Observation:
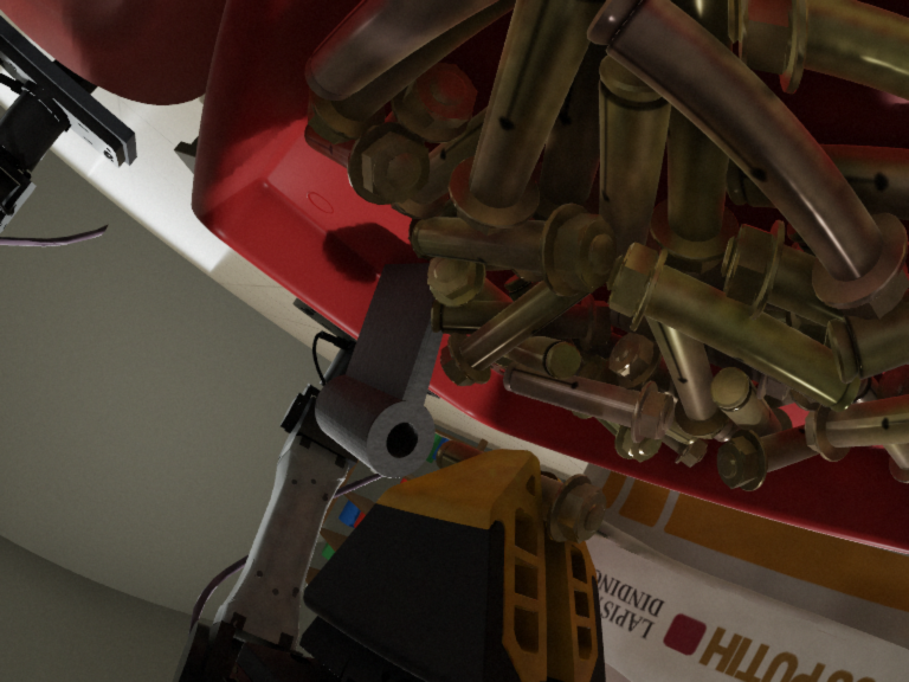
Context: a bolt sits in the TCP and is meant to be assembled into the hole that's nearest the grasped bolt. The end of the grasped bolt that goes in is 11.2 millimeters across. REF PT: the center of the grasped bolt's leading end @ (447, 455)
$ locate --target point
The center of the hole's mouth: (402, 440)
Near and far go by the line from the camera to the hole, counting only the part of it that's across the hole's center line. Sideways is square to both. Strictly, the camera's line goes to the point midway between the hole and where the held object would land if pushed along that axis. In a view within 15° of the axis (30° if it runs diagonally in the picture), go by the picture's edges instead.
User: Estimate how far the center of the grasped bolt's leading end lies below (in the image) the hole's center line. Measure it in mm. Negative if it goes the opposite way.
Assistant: -3.2

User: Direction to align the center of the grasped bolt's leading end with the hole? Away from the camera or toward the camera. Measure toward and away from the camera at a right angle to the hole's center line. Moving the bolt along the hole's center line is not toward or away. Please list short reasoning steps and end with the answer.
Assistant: Leading end at (447, 455), hole at (402, 440)
Gap along the axis ≈ 30.9 mm
Pushed straight in, it lands at (399, 429)
Its miss has a component of 8.4 px toward the camera
Scale that way ≈ 1.99 px/mm
Offset = 8.4 / 1.99 = 4.2 mm
=> Away
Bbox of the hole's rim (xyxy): [386, 422, 417, 458]
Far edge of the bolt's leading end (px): (457, 460)
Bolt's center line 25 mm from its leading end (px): (499, 478)
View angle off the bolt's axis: 43°
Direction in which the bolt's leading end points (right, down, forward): [-0.63, -0.09, 0.77]
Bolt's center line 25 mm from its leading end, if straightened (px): (499, 481)
